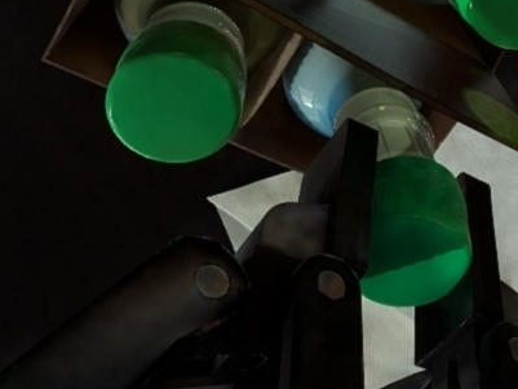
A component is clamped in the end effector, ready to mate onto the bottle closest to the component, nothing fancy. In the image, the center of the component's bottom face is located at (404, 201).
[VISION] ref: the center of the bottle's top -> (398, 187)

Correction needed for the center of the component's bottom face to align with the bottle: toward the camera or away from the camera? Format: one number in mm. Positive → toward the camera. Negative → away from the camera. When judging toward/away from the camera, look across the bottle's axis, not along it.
-4

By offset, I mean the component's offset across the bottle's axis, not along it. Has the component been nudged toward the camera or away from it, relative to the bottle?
Toward it

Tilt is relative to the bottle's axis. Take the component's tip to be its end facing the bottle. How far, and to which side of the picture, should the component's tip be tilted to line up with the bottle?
10.0° to the left

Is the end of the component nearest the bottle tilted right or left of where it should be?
right

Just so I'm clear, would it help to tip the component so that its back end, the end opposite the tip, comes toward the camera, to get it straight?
Yes

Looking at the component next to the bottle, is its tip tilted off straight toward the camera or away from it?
Its tip is tilted off toward the camera.

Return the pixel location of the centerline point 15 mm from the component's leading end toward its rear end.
(407, 252)

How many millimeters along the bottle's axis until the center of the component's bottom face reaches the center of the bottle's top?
11 mm

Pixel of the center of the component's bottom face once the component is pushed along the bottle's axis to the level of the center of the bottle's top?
(394, 173)

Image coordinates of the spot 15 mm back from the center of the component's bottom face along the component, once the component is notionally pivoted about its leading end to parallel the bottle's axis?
(418, 244)
